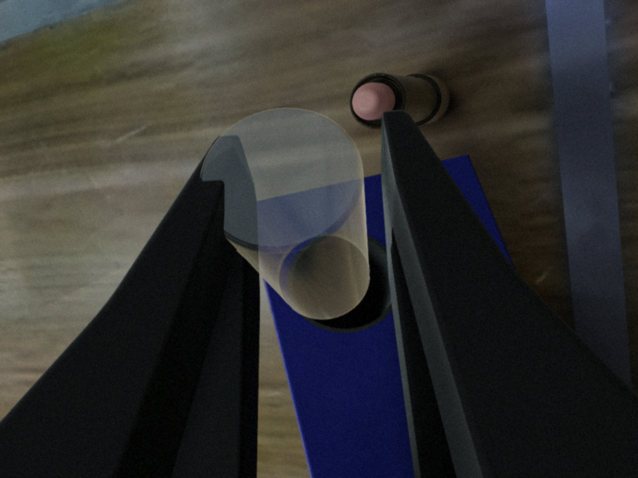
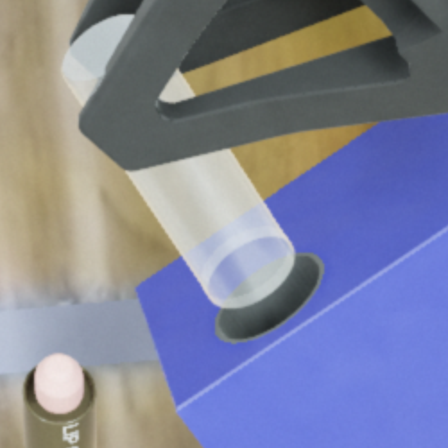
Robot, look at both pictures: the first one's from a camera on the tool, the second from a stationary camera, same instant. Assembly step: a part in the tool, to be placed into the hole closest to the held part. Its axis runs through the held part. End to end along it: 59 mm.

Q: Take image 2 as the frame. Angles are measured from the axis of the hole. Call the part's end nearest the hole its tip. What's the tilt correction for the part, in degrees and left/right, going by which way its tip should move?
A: 3° right
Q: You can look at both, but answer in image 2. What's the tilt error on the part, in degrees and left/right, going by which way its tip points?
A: 3° left
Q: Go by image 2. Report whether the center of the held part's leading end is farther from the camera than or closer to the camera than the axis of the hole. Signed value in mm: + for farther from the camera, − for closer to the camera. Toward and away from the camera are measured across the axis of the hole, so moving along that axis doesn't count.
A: -5.7
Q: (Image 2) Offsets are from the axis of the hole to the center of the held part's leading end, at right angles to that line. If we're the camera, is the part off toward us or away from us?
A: toward us
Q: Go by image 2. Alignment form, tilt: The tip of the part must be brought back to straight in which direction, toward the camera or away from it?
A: The tip must be brought back 8° toward the camera.
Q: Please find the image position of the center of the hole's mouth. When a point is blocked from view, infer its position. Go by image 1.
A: (344, 280)
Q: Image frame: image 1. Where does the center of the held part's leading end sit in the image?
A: (324, 276)
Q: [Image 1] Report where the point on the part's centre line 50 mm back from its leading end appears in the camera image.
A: (295, 199)
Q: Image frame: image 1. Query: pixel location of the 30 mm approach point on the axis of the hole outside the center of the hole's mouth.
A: (357, 234)
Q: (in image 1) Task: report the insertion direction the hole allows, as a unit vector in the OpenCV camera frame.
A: [-0.04, 0.36, 0.93]
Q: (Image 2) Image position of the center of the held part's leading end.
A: (251, 272)
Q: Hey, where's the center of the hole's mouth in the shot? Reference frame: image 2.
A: (269, 297)
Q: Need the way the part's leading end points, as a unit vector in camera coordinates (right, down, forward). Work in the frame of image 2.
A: [0.46, 0.69, 0.56]
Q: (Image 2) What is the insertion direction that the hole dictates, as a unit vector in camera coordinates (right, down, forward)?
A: [0.54, 0.72, 0.43]
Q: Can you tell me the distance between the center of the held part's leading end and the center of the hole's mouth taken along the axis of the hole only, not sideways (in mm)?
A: 9.3 mm
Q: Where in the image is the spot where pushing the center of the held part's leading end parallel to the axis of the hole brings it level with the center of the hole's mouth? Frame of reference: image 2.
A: (276, 307)
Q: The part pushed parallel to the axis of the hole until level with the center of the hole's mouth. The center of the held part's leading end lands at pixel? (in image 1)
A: (322, 288)
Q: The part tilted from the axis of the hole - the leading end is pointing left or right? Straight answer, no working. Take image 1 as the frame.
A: Right
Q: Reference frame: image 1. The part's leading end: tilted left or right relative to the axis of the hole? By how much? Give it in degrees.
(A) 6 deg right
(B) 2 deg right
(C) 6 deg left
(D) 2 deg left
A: A
